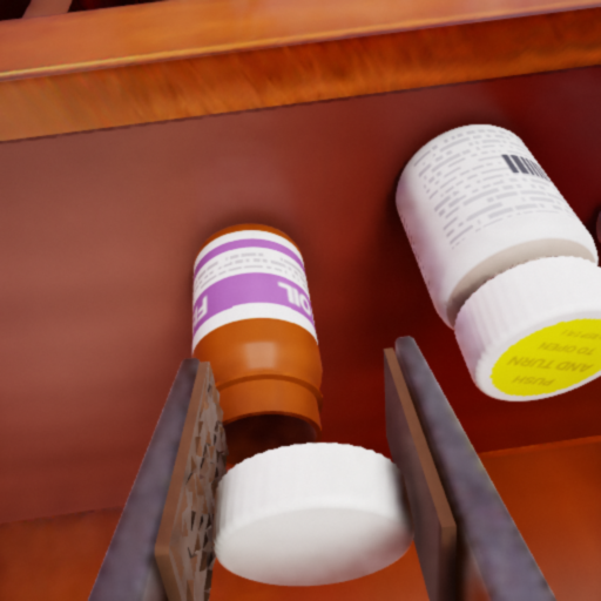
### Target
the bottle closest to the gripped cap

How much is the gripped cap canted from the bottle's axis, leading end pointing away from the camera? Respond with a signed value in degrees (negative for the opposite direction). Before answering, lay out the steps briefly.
If it were straight, the gripped cap would be seen about 68° from end-on
It's seen about 63° from end-on
Its tail end leans 68 - 63 = 5° toward the camera, so its leading end points away from the camera
Answer: 5
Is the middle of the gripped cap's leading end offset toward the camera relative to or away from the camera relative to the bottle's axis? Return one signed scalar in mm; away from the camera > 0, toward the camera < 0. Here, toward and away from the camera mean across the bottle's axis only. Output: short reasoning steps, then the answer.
Leading end at [310, 494], bottle at [263, 442]
Gap along the axis ≈ 25.1 mm
Pushed straight on, it lands at [295, 386]
Its miss has a component of 51.8 px toward the camera
Scale that way ≈ 2.1 px/mm
Offset = 51.8 / 2.1 = 24.7 mm
Answer: -24.7
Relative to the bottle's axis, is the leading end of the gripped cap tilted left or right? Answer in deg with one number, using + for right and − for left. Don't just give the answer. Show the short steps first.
Leading end at [310, 494]
10 mm back along its center line: [314, 546]
If it were straight, that would be at [317, 547]
The difference has a component of 3.2 px left
At about 5.48 px/mm, that's 3.2 / 5.48 = 0.6 mm
Its tail end leans asin(0.6 / 10) = 3° that way, so its leading end points right
Answer: 3
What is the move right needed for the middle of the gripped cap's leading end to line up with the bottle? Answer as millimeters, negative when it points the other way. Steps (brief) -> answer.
Leading end at [310, 494], bottle at [263, 442]
Gap along the axis ≈ 25.1 mm
Pushed straight on, it lands at [295, 386]
Its miss has a component of 38.2 px right
Scale that way ≈ 4.12 px/mm
Offset = 38.2 / 4.12 = 9.3 mm
Answer: -9.3
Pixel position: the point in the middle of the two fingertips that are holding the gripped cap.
[302, 398]
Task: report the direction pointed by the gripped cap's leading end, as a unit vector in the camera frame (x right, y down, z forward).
[-0.06, -0.68, 0.73]
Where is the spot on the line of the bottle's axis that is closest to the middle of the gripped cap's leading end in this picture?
[271, 542]
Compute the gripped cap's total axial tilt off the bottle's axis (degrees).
6°
